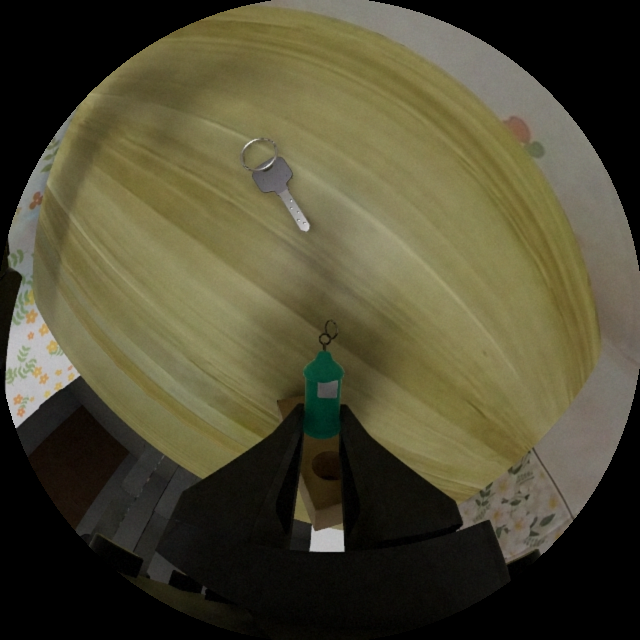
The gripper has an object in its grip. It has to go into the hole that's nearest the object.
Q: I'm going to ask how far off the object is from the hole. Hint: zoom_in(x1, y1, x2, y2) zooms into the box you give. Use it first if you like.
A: zoom_in(180, 270, 410, 500)
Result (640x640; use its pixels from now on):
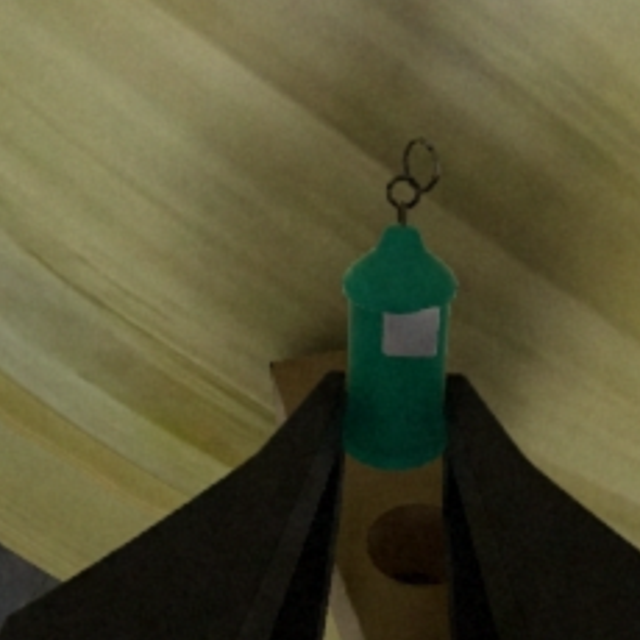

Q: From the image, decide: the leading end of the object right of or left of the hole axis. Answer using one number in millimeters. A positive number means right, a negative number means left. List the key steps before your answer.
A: Leading end at (394, 437), hole at (420, 543)
Gap along the axis ≈ 34.8 mm
Pushed straight in, it lands at (388, 544)
Its miss has a component of 31.4 px left
Scale that way ≈ 4.75 px/mm
Offset = 31.4 / 4.75 = 6.6 mm
Answer: -6.6

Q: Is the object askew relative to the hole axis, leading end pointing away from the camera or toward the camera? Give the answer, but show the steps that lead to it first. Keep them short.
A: Leading end at (394, 437)
50 mm back along its center line: (403, 160)
If it were straight, that would be at (405, 175)
The difference has a component of 18.5 px away from the camera
At about 2.59 px/mm, that's 18.5 / 2.59 = 7.1 mm
Its rear end leans asin(7.1 / 50) = 8° that way, so its leading end points toward the camera
Answer: Toward

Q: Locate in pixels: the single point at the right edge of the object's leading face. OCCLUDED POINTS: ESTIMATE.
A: (448, 440)

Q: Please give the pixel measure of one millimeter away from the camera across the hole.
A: 3.7

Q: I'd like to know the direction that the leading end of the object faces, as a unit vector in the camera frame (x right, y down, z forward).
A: [-0.03, 0.98, 0.18]
